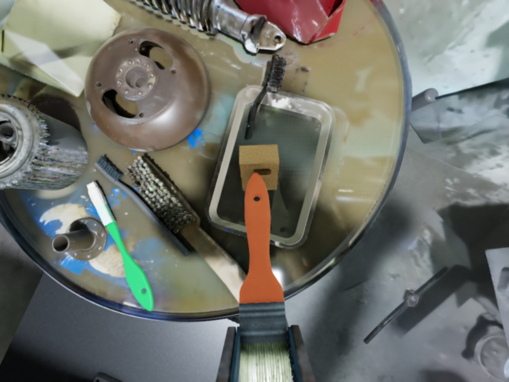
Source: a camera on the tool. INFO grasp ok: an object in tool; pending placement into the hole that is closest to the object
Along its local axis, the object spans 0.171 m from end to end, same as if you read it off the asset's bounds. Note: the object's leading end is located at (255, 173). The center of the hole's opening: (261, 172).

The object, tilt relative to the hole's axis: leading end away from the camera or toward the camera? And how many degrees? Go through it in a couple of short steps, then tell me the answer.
If it were straight, the object would be seen about 53° from end-on
It's seen about 63° from end-on
Its tail end leans 63 - 53 = 10° away from the camera, so its leading end points toward the camera
So: 10° toward
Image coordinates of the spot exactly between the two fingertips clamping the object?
(263, 338)
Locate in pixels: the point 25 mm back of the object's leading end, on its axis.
(256, 197)
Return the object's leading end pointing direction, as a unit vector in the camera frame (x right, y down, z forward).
[-0.04, -0.93, 0.37]
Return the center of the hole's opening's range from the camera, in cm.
21.3 cm
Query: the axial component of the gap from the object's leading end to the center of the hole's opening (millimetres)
1.4
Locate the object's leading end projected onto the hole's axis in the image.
(261, 173)
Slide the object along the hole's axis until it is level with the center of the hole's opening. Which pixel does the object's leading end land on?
(255, 172)
